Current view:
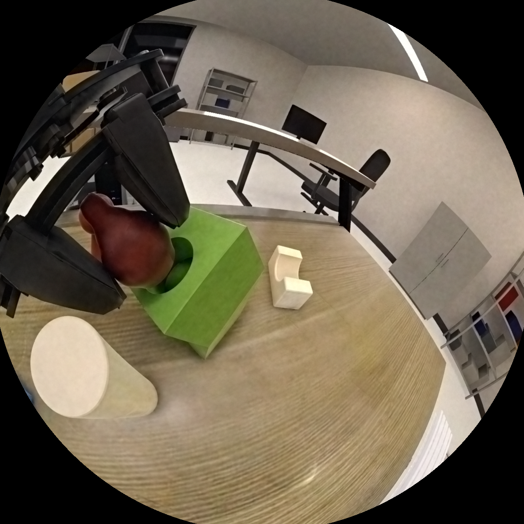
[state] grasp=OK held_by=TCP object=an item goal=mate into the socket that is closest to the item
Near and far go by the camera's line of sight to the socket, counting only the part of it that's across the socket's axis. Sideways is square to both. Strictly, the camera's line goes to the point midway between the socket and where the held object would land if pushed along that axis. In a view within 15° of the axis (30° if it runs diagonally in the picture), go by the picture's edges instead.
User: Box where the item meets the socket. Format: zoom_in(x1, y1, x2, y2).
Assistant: zoom_in(20, 150, 220, 350)
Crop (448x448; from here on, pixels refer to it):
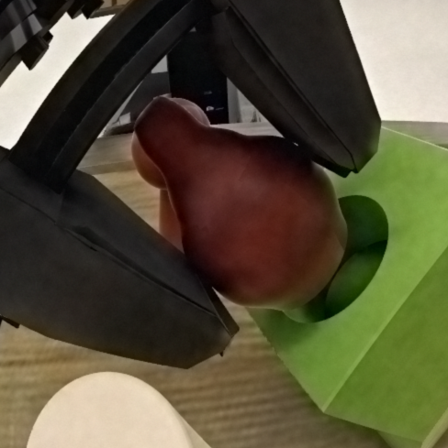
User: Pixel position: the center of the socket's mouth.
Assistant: (327, 254)
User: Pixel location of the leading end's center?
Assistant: (301, 256)
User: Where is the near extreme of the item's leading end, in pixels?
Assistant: (330, 282)
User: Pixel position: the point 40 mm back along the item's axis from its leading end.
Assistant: (164, 130)
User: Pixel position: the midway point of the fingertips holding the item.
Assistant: (273, 234)
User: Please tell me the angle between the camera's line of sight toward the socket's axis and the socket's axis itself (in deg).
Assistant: 52°
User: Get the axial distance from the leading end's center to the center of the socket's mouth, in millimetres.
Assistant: 5.4 mm
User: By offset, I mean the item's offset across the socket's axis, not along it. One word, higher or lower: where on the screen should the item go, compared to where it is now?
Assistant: higher
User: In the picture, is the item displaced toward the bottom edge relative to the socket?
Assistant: Yes
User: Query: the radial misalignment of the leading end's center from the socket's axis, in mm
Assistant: 4.0 mm
